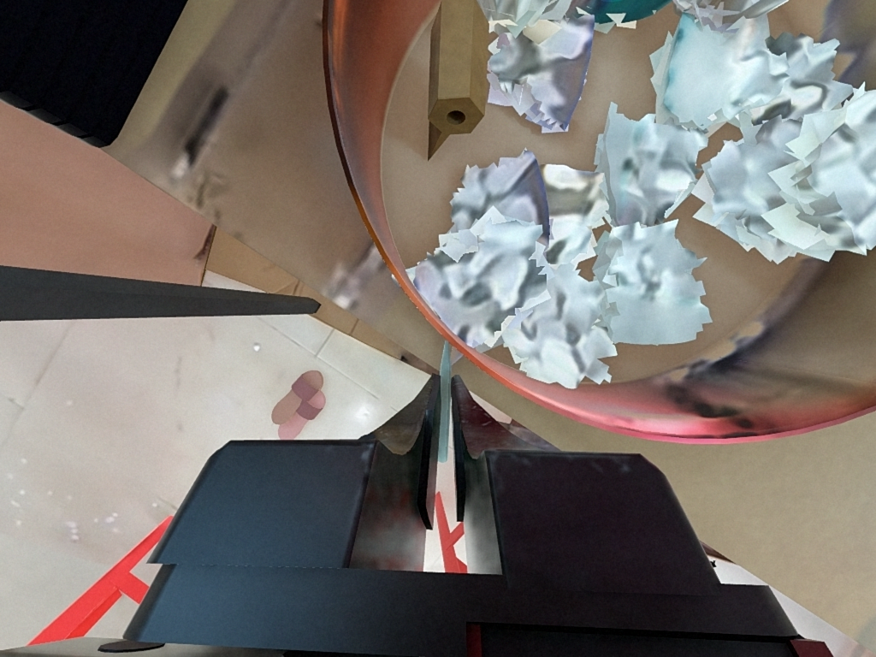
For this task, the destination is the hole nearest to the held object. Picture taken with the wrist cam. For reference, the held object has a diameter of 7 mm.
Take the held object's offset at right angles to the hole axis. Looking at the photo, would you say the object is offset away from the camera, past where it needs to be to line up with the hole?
Yes
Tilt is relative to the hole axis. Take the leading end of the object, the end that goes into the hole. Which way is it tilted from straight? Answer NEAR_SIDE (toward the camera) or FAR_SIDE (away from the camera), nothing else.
NEAR_SIDE
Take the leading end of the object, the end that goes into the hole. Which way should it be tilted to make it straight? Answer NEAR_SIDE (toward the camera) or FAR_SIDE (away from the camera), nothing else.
FAR_SIDE
